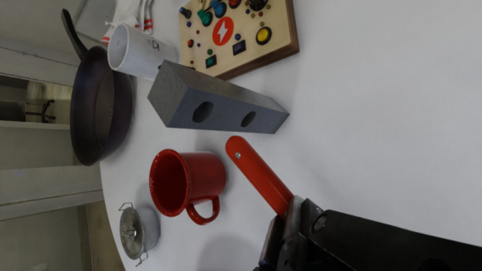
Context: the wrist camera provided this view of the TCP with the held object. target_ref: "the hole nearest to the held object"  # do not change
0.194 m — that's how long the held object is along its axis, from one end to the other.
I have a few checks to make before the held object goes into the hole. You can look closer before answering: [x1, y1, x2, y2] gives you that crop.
[160, 80, 290, 210]
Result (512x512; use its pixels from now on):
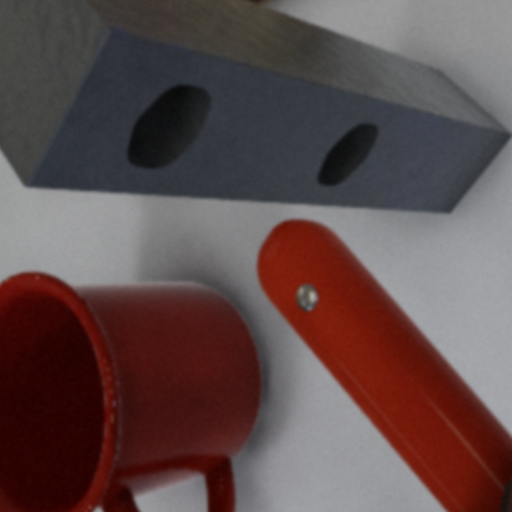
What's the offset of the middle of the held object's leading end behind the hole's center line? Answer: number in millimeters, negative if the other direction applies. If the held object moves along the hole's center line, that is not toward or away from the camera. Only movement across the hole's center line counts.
12.4
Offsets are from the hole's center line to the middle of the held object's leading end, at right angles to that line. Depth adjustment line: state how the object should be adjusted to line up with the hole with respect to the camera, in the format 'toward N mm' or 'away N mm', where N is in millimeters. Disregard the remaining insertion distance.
toward 12.4 mm
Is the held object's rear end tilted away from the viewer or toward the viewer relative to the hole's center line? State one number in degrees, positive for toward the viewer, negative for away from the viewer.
1
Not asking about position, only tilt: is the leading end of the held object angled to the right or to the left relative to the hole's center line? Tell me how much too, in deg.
1 degree left
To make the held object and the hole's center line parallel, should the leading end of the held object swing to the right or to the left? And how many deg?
1 degree right
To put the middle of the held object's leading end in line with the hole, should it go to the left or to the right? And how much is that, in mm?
2.6 mm left
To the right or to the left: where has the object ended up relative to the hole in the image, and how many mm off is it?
To the right, 2.6 mm
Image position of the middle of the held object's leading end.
(274, 233)
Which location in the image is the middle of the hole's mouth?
(169, 128)
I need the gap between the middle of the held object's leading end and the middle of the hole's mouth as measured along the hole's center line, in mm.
26.2
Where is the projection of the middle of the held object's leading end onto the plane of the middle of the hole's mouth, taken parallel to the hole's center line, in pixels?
(203, 149)
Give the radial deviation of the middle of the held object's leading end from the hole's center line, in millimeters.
12.7
